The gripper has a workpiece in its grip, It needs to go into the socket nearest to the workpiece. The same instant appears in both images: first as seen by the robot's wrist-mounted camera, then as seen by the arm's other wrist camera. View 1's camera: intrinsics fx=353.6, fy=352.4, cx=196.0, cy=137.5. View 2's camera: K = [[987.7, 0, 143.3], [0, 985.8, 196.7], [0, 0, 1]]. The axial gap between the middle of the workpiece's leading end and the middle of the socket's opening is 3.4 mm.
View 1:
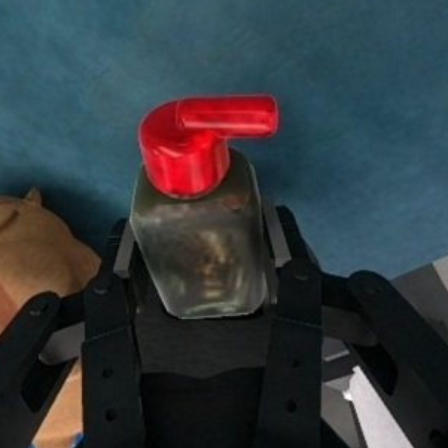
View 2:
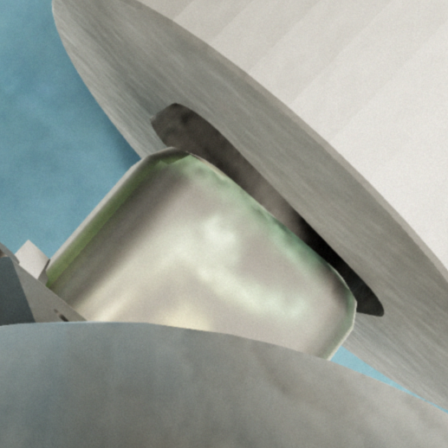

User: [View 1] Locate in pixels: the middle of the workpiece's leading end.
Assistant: (214, 283)

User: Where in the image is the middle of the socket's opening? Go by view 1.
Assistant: (213, 279)

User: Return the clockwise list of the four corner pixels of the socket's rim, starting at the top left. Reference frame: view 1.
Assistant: (165, 247), (261, 245), (272, 319), (156, 319)

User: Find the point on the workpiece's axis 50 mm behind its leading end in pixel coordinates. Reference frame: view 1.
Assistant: (200, 219)

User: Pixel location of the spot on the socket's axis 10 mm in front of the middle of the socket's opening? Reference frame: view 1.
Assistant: (212, 268)

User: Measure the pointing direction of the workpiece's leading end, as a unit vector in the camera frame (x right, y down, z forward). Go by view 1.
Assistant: [0.14, 0.77, 0.63]

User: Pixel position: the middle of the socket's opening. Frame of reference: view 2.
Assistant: (261, 212)

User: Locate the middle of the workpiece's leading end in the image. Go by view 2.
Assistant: (253, 224)

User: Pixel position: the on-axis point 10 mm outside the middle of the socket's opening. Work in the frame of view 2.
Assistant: (223, 251)

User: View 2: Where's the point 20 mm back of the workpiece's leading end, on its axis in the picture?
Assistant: (182, 311)

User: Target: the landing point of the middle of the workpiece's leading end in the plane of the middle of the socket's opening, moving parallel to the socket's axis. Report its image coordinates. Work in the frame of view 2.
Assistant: (266, 211)

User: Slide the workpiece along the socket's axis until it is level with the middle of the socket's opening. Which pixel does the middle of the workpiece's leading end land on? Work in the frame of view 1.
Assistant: (214, 287)

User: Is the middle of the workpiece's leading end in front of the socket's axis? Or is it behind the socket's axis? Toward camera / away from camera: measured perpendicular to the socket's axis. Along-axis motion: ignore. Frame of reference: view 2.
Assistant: In front

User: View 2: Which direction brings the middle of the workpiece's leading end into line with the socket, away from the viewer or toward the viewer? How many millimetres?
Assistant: Away, 3.8 mm

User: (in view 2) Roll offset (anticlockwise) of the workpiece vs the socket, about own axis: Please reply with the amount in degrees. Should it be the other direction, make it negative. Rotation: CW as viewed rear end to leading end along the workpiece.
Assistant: 2

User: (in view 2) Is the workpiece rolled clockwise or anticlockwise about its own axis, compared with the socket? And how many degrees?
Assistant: Anticlockwise, 2°

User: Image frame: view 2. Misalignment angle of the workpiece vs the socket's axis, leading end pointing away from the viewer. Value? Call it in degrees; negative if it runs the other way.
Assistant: 1
